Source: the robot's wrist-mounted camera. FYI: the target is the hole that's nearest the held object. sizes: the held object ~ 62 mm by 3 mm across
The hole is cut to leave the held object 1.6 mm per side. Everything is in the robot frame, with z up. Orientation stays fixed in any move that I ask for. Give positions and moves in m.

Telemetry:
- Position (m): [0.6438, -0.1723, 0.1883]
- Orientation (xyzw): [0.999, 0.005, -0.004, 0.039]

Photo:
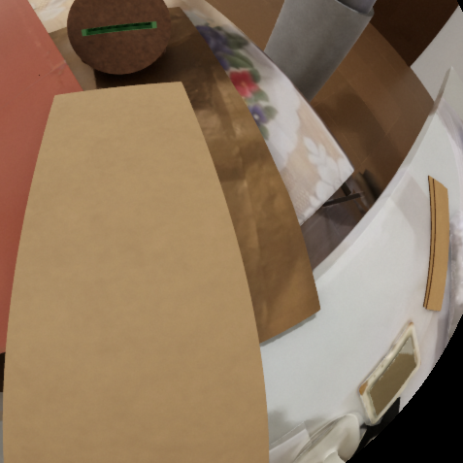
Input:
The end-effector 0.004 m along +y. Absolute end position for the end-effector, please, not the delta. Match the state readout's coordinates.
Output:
[0.6438, -0.1683, 0.1883]

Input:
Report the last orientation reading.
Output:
[0.999, 0.005, -0.004, 0.039]
